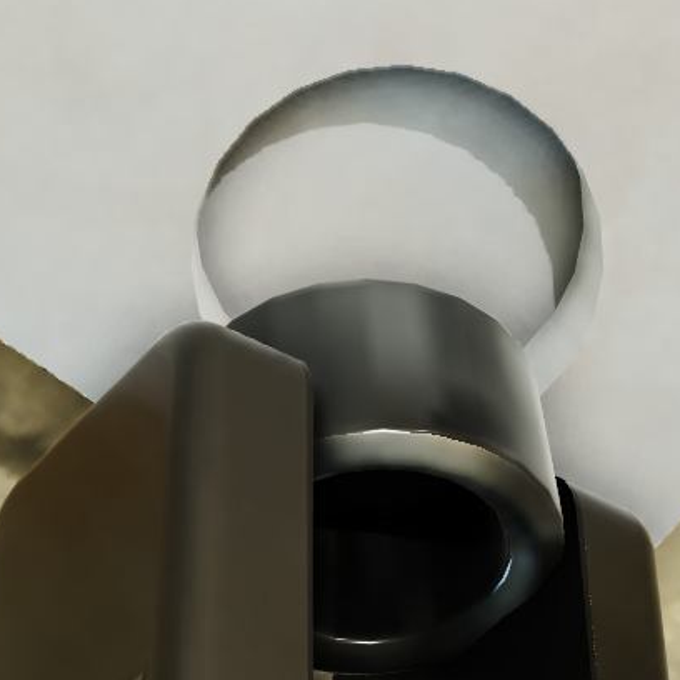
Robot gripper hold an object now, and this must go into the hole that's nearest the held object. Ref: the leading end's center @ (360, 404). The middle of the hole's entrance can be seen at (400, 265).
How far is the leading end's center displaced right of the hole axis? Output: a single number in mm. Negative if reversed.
-3.5

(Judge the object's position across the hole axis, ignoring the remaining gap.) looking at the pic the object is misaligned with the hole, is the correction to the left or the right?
to the right

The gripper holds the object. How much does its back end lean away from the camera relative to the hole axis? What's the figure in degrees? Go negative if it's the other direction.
20

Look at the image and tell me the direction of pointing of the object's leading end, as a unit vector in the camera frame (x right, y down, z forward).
[-0.10, -0.68, 0.73]

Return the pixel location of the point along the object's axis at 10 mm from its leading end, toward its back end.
(374, 541)

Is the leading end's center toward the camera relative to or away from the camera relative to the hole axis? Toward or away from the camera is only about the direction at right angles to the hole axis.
away

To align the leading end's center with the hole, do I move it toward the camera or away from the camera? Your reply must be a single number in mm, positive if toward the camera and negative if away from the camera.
5.7

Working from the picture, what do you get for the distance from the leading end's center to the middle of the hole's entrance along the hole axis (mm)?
5.5 mm
